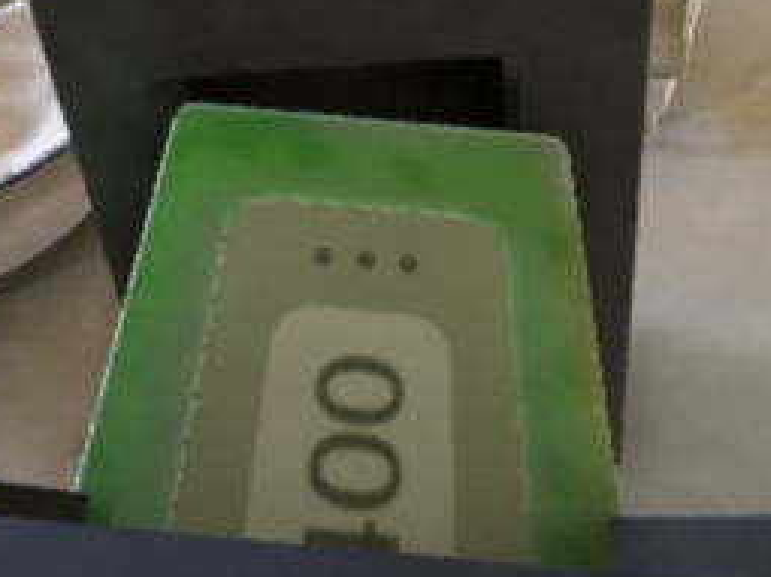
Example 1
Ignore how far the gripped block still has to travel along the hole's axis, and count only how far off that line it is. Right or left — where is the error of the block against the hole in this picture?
Right

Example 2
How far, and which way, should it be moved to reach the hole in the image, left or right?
4.7 mm left

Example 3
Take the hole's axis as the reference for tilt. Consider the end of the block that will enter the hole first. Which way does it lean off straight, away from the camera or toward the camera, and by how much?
Toward the camera, 20°

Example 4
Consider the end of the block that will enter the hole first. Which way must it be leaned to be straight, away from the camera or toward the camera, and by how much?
Away from the camera, 20°

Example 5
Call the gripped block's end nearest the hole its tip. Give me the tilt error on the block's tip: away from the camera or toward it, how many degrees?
Toward the camera, 20°

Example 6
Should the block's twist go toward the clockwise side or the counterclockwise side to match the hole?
counterclockwise
